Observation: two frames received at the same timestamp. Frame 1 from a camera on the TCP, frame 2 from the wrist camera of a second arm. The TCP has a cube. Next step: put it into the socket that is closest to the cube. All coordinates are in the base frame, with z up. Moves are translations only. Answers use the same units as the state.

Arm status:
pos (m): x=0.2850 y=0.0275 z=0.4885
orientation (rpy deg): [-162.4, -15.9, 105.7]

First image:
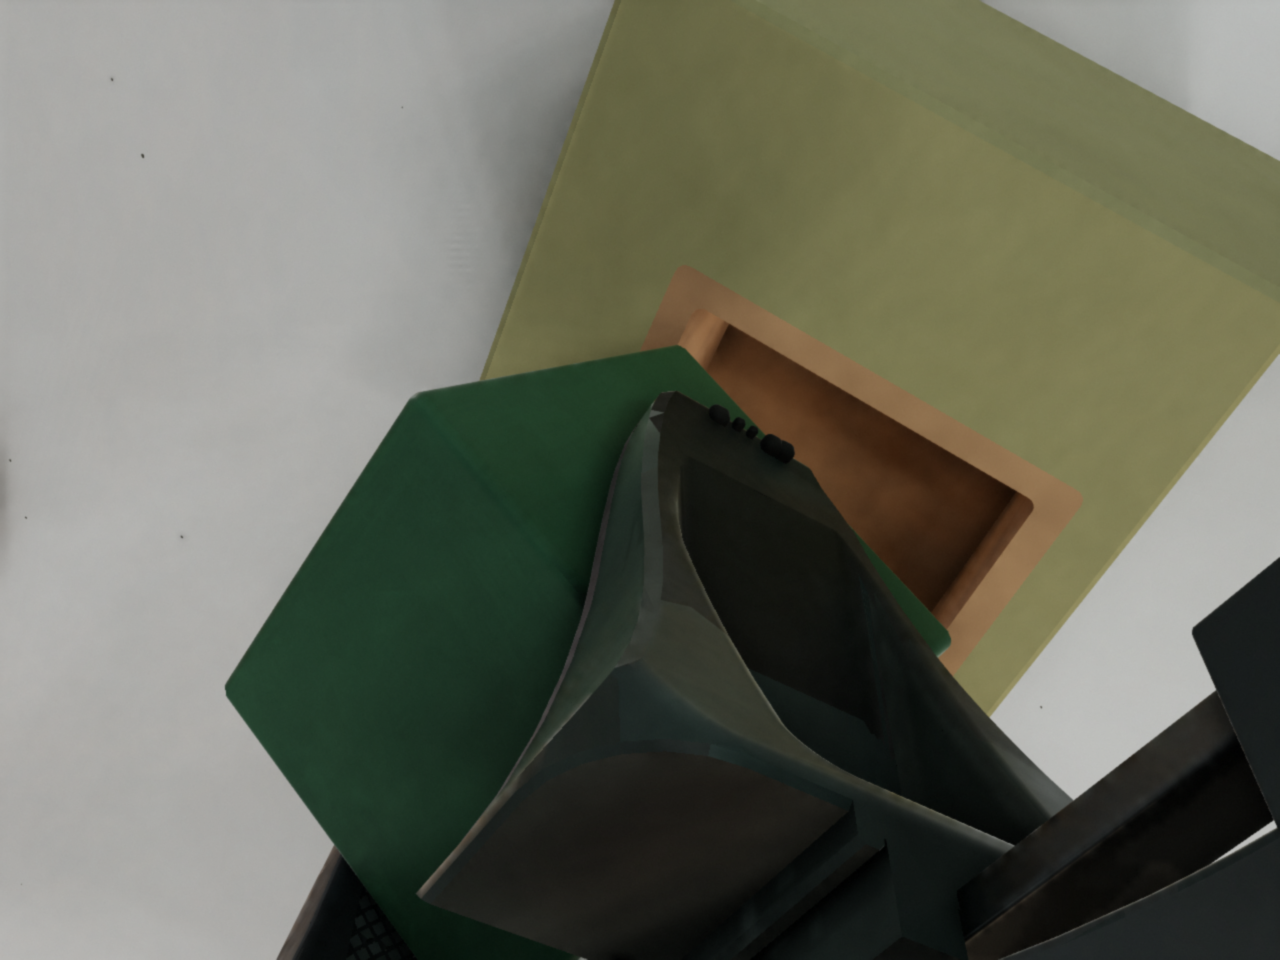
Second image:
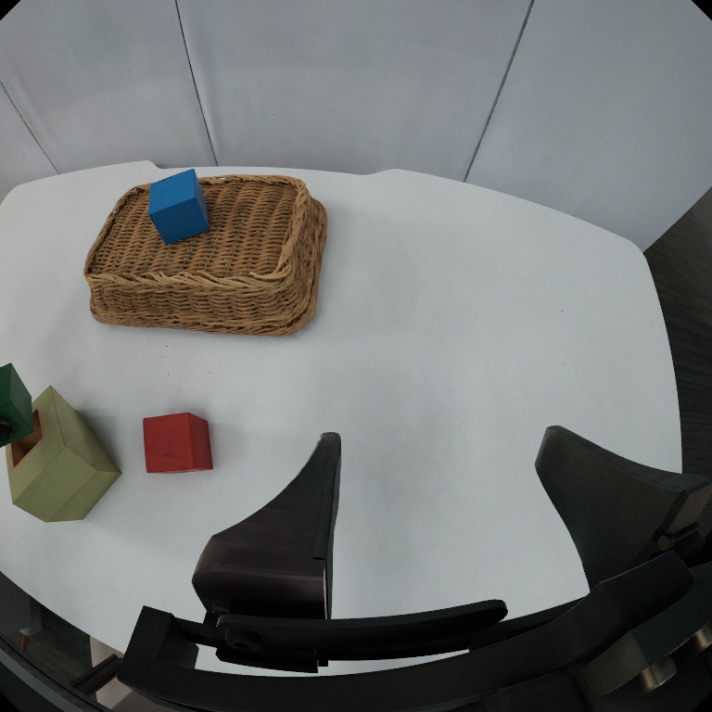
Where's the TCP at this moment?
x=0.2850 y=0.0275 z=0.4885
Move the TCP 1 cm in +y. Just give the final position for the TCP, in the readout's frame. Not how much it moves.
x=0.2850 y=0.0375 z=0.4885
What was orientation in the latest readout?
[-162.4, -15.9, 105.7]
